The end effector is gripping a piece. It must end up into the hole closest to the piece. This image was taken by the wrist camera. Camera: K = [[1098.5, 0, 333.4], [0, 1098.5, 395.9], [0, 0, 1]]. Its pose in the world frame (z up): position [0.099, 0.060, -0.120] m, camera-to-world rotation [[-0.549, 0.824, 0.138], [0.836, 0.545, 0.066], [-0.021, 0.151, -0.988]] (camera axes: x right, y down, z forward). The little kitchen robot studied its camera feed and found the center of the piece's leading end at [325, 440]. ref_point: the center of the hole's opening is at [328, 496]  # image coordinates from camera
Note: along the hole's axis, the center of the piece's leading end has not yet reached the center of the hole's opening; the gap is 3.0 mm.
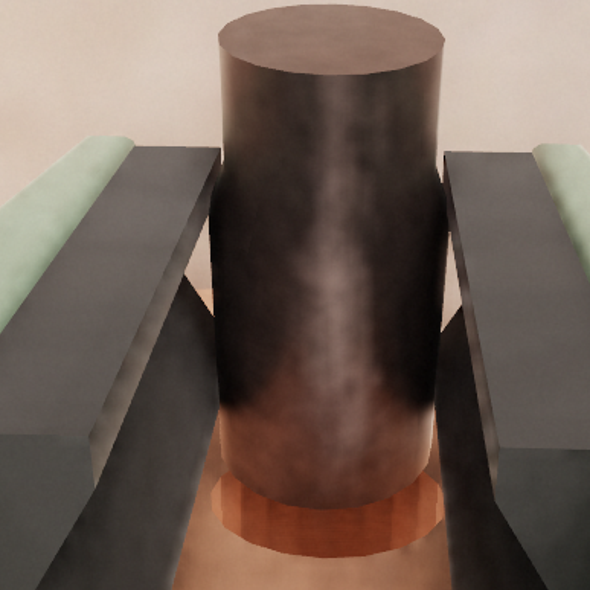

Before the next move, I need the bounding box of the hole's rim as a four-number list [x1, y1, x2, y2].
[210, 445, 445, 558]
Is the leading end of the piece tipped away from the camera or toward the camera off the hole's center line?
away
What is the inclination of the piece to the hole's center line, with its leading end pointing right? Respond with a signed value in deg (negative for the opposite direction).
0
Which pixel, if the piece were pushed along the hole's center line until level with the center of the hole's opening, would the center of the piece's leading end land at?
[325, 468]
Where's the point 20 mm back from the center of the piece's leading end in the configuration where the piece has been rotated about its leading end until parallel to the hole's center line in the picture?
[330, 233]
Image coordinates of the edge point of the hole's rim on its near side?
[326, 558]
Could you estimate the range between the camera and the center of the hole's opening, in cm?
10.0 cm
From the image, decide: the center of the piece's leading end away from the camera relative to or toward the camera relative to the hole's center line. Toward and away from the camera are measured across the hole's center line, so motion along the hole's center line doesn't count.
away
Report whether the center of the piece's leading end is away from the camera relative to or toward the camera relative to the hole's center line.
away
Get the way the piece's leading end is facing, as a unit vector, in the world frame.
[0.76, 0.47, -0.45]
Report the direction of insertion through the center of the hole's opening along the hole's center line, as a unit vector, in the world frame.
[0.83, 0.51, -0.25]
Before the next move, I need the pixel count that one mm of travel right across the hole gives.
11.0
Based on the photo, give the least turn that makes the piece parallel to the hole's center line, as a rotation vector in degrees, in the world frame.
[6, -11, 0]
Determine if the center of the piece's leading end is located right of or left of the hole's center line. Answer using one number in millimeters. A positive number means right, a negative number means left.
-0.3
